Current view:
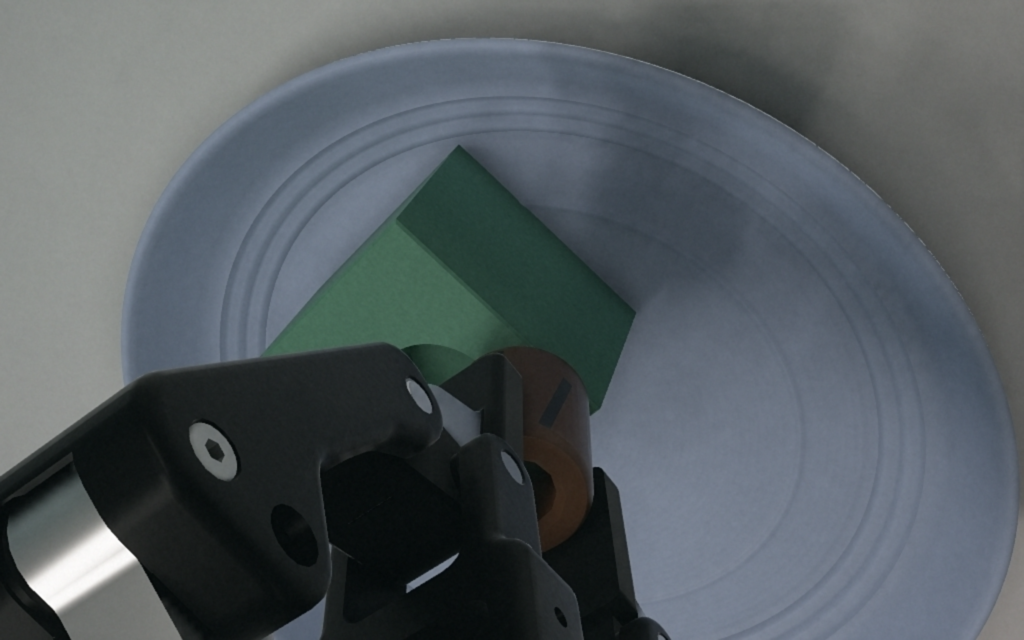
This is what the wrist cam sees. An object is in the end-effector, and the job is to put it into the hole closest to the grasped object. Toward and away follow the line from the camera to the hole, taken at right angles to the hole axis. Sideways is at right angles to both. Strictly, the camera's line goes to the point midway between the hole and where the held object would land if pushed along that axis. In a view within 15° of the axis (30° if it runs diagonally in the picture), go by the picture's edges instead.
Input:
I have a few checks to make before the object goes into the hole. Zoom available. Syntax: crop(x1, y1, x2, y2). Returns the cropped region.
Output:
crop(180, 20, 770, 610)
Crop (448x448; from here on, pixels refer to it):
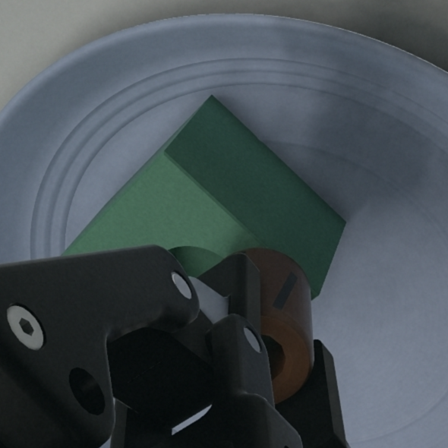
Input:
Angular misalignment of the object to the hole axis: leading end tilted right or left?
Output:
Left
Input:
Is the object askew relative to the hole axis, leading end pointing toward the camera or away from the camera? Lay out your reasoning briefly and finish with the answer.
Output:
Leading end at (258, 289)
10 mm back along its center line: (257, 310)
If it were straight, that would be at (247, 313)
The difference has a component of 6.2 px toward the camera
At about 3.22 px/mm, that's 6.2 / 3.22 = 1.9 mm
Its back end leans asin(1.9 / 10) = 11° that way, so its leading end points away from the camera
So: Away
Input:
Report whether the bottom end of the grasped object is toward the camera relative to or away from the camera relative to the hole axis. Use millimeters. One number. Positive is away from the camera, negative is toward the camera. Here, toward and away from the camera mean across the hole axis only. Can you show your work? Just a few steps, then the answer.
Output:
Leading end at (258, 289), hole at (197, 290)
Gap along the axis ≈ 5.2 mm
Pushed straight in, it lands at (264, 278)
Its miss has a component of 42.6 px toward the camera
Scale that way ≈ 3.01 px/mm
Offset = 42.6 / 3.01 = 14.2 mm
So: -14.2
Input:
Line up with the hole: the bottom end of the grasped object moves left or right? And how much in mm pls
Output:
Left, 13.6 mm
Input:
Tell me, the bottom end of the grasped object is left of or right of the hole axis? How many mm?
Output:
Right, 13.6 mm
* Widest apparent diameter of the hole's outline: 105 px
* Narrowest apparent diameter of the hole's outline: 80 px
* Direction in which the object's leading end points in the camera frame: [0.03, -0.43, 0.90]
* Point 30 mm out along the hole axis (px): (155, 363)
